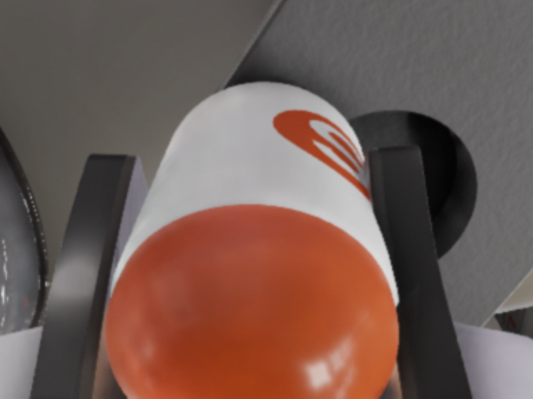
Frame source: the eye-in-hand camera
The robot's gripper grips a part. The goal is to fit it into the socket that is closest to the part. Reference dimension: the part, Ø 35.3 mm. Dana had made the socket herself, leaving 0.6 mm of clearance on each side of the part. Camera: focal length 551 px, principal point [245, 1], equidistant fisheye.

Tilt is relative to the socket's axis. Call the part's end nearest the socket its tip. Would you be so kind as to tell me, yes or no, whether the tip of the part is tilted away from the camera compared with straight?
Yes
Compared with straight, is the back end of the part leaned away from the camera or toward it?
Toward the camera
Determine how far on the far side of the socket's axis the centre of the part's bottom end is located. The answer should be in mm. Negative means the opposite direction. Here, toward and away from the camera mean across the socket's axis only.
-11
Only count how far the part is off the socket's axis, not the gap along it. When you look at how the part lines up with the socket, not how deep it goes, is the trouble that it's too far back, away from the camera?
No
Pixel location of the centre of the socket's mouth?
[384, 202]
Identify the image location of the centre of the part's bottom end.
[264, 175]
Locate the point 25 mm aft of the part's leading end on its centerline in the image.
[259, 240]
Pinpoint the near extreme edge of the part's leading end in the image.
[244, 82]
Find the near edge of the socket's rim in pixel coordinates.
[370, 112]
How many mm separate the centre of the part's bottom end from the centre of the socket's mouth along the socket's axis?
1 mm
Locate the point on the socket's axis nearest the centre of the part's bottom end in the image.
[385, 205]
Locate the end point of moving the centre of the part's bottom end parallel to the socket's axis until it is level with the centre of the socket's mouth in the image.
[264, 173]
